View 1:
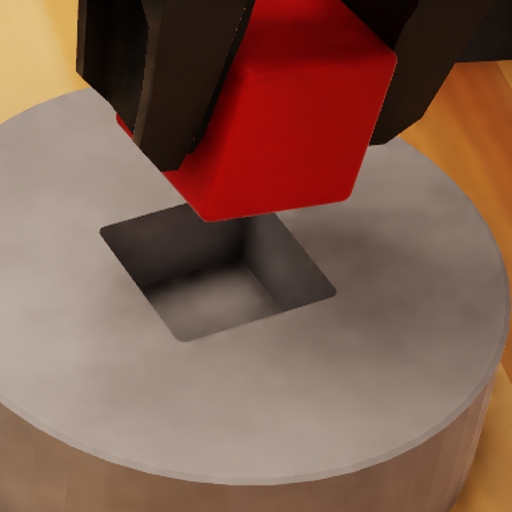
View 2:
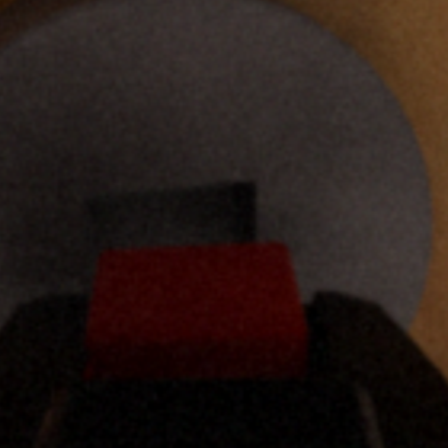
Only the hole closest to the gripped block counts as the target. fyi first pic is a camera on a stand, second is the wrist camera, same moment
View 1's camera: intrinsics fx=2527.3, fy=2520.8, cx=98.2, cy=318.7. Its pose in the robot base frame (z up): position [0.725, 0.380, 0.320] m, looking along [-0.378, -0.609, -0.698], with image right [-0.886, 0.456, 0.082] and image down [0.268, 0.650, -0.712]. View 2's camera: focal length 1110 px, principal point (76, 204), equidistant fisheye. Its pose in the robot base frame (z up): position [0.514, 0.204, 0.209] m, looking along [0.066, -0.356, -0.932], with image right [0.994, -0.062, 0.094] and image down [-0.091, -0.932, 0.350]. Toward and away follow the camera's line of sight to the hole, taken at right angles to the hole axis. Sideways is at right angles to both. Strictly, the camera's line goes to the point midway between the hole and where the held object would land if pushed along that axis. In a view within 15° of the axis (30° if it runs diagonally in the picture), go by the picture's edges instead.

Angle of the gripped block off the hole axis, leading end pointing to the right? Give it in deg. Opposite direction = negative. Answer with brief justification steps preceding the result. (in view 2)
Leading end at (196, 324)
10 mm back along its center line: (197, 356)
If it were straight, that would be at (209, 353)
The difference has a component of 12.4 px to the left
At about 6.54 px/mm, that's 12.4 / 6.54 = 1.9 mm
Its rear end leans asin(1.9 / 10) = 11° that way, so its leading end points to the right
=> 11
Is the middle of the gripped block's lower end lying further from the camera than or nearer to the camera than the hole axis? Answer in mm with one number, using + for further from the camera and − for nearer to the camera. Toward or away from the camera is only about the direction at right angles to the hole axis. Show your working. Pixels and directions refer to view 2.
View 2: leading end at (196, 324), hole at (172, 267)
View 1: leading end at (230, 163), hole at (217, 261)
Let g be the gap along the axis, d the offset away from view 2's camera, and s the offset to the right in view 2
s ≈ 0.0 mm
In view 2 it looks 9.9 mm out along the axis: 0.44 g + 0.9 d = 9.9
In view 1 it looks 16.2 mm out along the axis: 0.74 g + 0.39 d - 0.55 s = 16.2
Solving: g = 21.7 mm, d = 0.4 mm
=> 0.4
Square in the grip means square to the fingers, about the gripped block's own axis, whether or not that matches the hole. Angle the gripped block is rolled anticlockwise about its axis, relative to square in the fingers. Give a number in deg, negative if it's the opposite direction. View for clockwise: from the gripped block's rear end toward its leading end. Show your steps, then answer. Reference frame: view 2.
Across its leading end, its midline runs from (105, 327) to (288, 319)
Square in the fingers, that would run from (105, 324) to (288, 323)
So it's rolled about 3° anticlockwise
=> 3
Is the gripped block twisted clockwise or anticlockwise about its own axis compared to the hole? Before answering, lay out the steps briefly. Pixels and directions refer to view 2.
Across its leading end, its midline runs from (105, 327) to (288, 319)
Matched to the hole, that would run from (105, 325) to (288, 322)
So it's rolled about 2° anticlockwise
=> anticlockwise
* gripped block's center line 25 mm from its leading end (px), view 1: (270, 34)
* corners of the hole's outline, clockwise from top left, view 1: (95, 228), (251, 184), (340, 294), (179, 344)
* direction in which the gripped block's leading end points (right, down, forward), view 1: [-0.22, 0.78, 0.59]
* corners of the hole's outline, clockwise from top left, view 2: (81, 196), (255, 180), (255, 333), (91, 350)
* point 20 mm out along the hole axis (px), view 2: (193, 317)
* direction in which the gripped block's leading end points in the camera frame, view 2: [0.09, -0.40, 0.91]
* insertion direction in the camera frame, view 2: [-0.09, -0.35, 0.93]
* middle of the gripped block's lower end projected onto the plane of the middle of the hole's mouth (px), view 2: (173, 269)
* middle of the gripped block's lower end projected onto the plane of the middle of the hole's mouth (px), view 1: (215, 260)
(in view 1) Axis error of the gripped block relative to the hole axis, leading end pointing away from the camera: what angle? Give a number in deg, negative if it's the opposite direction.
-8
